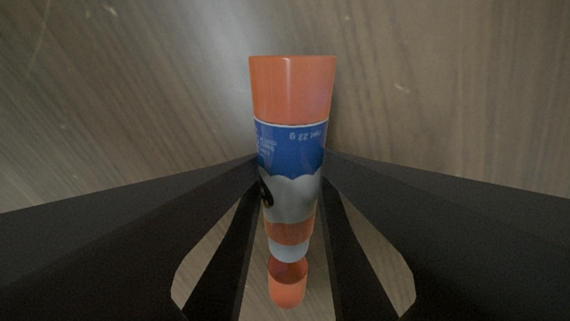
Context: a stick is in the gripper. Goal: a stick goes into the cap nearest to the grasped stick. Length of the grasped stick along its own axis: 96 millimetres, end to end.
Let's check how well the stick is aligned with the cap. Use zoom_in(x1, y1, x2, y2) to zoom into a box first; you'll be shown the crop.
zoom_in(130, 11, 440, 321)
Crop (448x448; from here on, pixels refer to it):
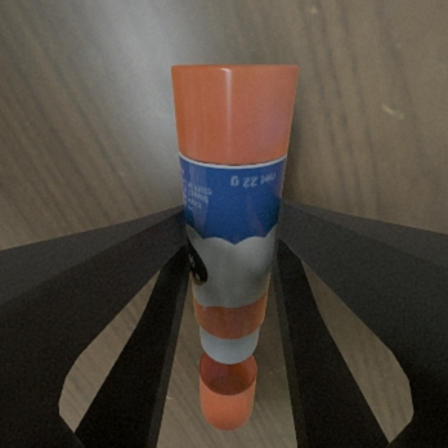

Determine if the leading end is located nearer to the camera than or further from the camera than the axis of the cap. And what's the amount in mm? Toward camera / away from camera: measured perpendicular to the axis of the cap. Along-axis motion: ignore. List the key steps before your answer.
Leading end at [229, 334], cap at [227, 365]
Gap along the axis ≈ 22.9 mm
Pushed straight in, it lands at [227, 372]
Its miss has a component of 7.0 px nearer to the camera
Scale that way ≈ 2.04 px/mm
Offset = 7.0 / 2.04 = 3.4 mm
So: 3.4 mm nearer

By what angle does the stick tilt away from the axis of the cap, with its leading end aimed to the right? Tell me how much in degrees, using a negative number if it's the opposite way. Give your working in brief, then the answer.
Leading end at [229, 334]
50 mm back along its center line: [230, 239]
If it were straight, that would be at [232, 225]
The difference has a component of 1.2 px to the left
At about 3.02 px/mm, that's 1.2 / 3.02 = 0.4 mm
Its rear end leans asin(0.4 / 50) = 0° that way
So: 0

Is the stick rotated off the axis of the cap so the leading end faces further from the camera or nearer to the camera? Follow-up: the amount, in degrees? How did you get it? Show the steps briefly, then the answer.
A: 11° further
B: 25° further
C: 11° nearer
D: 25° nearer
If it were straight, the stick would be seen about 43° from end-on
It's seen about 32° from end-on
Its rear end leans 43 - 32 = 11° nearer to the camera, so its leading end points further from the camera
So: A
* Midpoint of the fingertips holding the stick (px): [231, 218]
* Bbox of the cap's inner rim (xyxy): [200, 342, 255, 393]
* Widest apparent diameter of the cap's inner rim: 54 px
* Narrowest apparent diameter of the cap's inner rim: 50 px
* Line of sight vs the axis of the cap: 37°
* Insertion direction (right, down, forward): [-0.02, 0.94, 0.35]
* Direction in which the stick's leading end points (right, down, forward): [0.00, 0.85, 0.53]
